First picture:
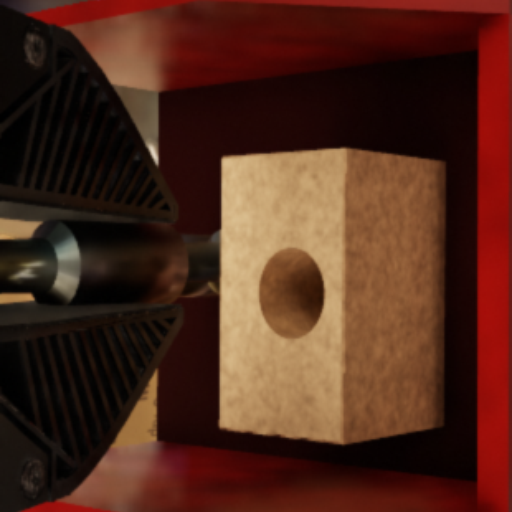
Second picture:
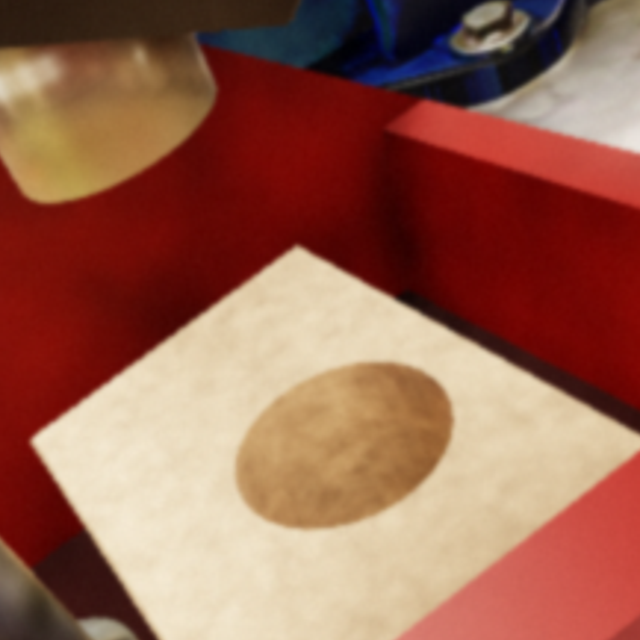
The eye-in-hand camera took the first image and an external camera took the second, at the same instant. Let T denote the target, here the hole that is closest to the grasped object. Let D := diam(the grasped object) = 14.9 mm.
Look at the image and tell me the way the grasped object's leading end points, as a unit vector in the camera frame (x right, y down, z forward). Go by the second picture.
[0.44, 0.68, 0.59]
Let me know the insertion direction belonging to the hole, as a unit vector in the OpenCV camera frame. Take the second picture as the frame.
[0.45, 0.68, 0.57]
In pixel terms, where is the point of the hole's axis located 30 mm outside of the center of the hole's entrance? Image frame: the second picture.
(180, 122)
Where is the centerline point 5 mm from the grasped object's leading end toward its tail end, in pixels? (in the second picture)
(81, 68)
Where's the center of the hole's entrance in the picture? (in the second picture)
(338, 440)
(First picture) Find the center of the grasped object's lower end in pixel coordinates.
(160, 264)
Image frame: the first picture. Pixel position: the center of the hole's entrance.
(291, 293)
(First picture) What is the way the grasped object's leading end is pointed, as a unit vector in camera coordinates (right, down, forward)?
[0.54, -0.01, 0.84]
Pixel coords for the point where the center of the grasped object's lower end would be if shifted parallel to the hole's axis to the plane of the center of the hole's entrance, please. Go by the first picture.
(281, 265)
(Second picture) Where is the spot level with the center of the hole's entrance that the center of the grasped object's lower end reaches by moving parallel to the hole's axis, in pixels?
(277, 429)
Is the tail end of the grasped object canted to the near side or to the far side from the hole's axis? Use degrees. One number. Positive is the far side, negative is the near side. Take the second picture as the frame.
-0.9
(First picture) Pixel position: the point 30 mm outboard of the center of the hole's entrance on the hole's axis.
(168, 295)
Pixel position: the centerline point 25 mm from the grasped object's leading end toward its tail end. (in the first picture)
(33, 265)
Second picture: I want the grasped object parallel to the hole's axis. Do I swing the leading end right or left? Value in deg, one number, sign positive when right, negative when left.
0.7
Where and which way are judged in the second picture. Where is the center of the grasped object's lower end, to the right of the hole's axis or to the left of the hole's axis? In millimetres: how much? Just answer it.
Left, 4 mm
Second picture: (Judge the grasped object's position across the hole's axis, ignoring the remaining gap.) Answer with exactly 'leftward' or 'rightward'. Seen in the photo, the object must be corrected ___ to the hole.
rightward
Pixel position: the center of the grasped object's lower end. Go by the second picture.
(115, 134)
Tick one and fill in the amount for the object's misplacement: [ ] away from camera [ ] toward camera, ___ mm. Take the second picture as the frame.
Away from camera, 5 mm
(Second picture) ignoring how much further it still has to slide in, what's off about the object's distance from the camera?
it's too far
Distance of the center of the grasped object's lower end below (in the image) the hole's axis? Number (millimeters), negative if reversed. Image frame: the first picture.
-6
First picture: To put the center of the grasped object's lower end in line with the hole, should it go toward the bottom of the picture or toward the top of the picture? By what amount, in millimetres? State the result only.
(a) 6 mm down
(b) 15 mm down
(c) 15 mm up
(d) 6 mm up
a
